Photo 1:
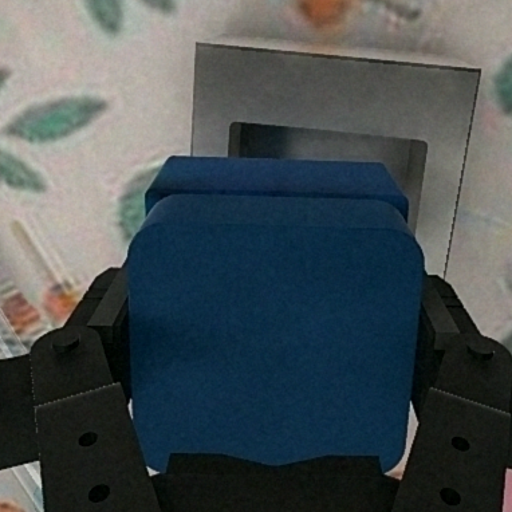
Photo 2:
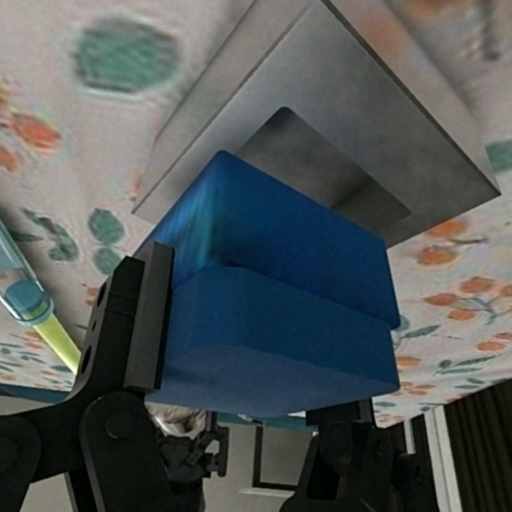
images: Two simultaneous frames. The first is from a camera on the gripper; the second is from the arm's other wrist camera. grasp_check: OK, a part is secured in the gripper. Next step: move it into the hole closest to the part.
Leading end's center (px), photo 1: [274, 256]
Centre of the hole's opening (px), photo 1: [319, 222]
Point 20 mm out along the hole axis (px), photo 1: [319, 248]
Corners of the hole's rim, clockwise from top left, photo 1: [229, 120], [430, 140], [402, 316], [218, 296]
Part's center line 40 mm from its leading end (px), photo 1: [272, 335]
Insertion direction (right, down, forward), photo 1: [0.06, -0.23, 0.97]
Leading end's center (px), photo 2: [251, 248]
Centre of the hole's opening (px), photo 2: [288, 214]
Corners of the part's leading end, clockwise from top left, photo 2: [220, 143], [386, 237], [267, 304], [127, 257]
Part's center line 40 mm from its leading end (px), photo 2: [249, 361]
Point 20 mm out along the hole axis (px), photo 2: [287, 256]
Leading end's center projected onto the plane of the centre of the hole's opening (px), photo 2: [255, 202]
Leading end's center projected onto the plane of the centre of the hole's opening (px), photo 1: [279, 228]
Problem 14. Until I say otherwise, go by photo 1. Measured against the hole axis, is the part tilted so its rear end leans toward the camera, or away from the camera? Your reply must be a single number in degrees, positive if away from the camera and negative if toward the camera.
-1
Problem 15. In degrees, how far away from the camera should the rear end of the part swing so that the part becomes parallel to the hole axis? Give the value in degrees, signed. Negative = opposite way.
1
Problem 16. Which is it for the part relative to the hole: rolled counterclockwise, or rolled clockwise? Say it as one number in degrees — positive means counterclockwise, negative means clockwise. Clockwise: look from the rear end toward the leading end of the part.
3
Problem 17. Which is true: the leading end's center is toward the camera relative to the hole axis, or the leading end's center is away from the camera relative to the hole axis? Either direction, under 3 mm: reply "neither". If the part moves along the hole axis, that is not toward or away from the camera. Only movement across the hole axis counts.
Away
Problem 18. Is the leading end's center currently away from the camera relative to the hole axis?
Yes
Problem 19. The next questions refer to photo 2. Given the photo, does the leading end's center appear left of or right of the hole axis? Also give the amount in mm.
Left, 12.9 mm
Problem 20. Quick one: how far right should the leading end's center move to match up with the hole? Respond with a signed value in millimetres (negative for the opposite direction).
12.9
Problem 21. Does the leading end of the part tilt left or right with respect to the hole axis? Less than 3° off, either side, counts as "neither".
Left
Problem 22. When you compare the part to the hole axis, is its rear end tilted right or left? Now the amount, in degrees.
Right, 4°
